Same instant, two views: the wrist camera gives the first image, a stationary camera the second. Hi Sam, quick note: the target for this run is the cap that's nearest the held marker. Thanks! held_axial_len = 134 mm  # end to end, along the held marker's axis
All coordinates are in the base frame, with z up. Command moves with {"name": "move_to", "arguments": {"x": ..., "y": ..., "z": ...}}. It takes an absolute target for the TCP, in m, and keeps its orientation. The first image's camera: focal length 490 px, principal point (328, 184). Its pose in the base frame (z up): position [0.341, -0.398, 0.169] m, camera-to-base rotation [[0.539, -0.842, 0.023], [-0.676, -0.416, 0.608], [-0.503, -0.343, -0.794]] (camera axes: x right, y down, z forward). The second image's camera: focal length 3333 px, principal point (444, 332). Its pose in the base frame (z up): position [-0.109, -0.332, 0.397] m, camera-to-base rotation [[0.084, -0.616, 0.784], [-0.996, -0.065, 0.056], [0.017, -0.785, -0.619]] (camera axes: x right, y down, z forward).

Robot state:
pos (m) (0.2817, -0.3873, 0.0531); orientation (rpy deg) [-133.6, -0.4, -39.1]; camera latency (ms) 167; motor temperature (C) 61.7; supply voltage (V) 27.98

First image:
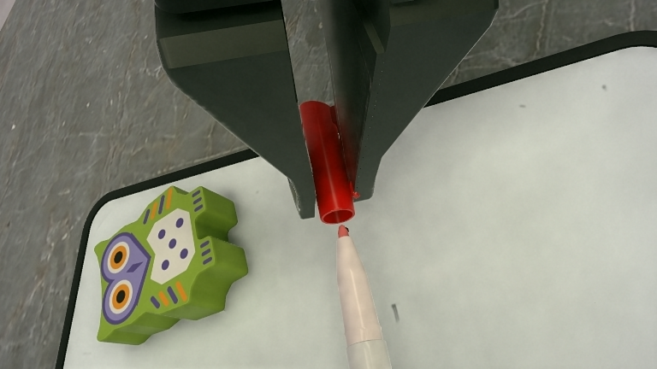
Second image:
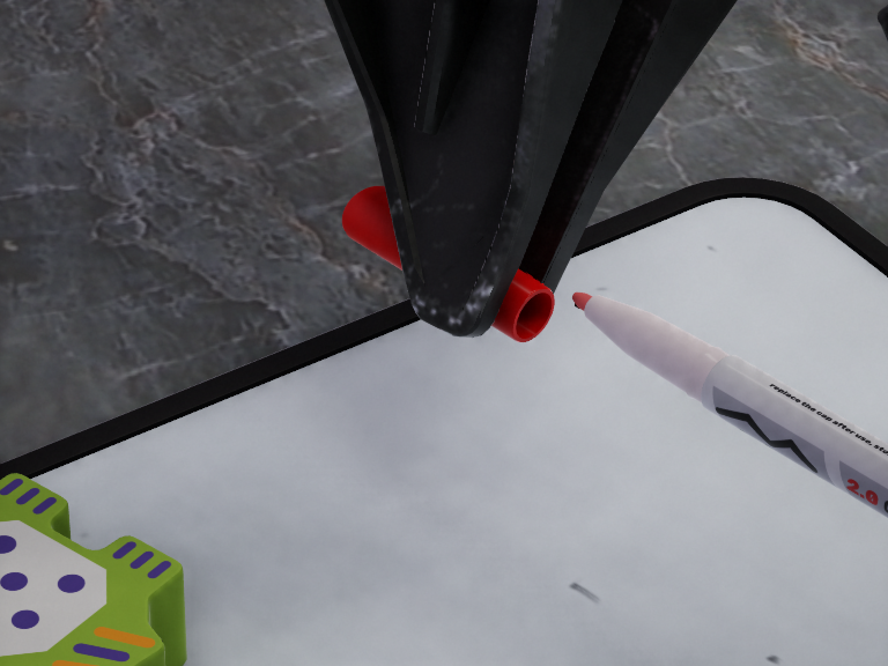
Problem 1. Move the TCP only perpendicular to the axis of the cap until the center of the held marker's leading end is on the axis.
{"name": "move_to", "arguments": {"x": 0.2792, "y": -0.3851, "z": 0.0472}}
